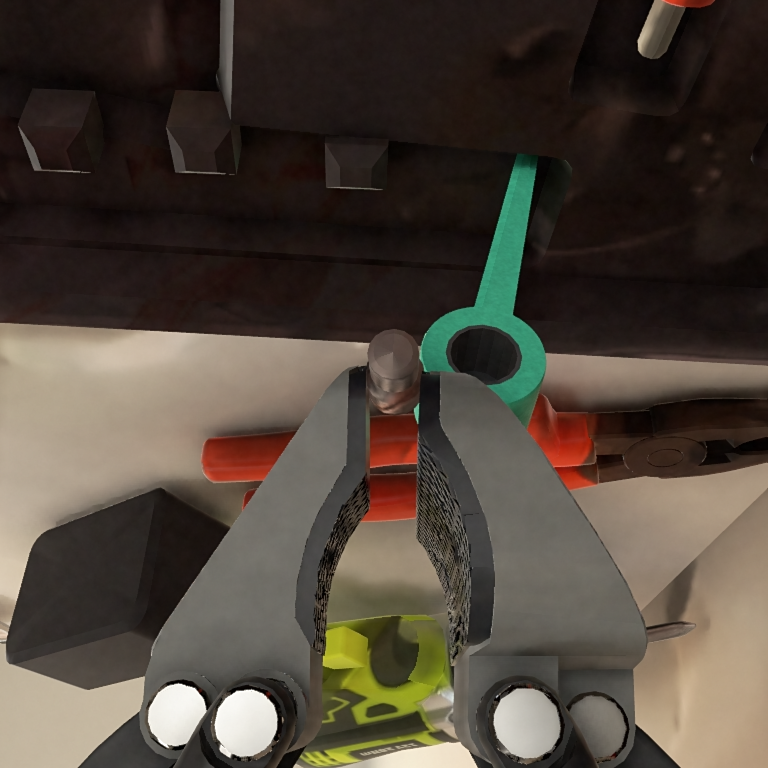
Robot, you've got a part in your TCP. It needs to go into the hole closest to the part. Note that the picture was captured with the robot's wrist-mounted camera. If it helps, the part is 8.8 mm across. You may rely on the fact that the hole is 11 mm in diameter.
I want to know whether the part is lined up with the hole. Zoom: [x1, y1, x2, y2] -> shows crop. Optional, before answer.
[150, 100, 610, 560]
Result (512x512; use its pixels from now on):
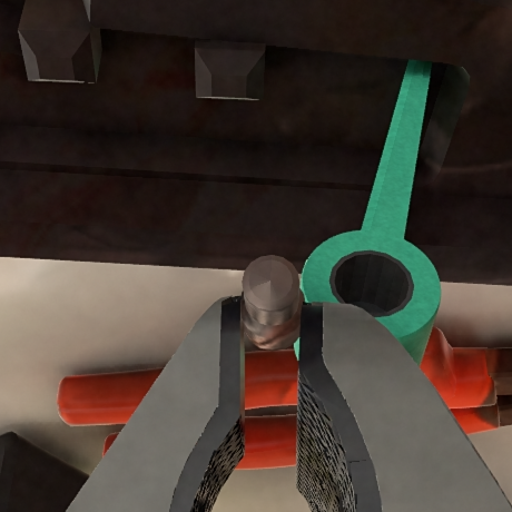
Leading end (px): [273, 321]
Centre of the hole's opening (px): [371, 283]
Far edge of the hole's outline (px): [375, 254]
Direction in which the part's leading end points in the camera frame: [0.03, 0.25, 0.97]
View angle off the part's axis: 14°
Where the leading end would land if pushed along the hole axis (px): [273, 327]
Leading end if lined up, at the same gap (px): [373, 276]
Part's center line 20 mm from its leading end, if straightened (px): [282, 229]
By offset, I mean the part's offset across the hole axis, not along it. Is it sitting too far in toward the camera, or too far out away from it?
Too far in toward the camera
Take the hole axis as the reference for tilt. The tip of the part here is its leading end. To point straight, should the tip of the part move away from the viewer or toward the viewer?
toward
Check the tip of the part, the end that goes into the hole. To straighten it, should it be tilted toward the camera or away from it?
Toward the camera
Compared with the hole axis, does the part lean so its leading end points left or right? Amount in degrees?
Right, 1°
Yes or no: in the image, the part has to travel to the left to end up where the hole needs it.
No
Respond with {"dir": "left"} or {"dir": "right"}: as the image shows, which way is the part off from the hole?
{"dir": "left"}
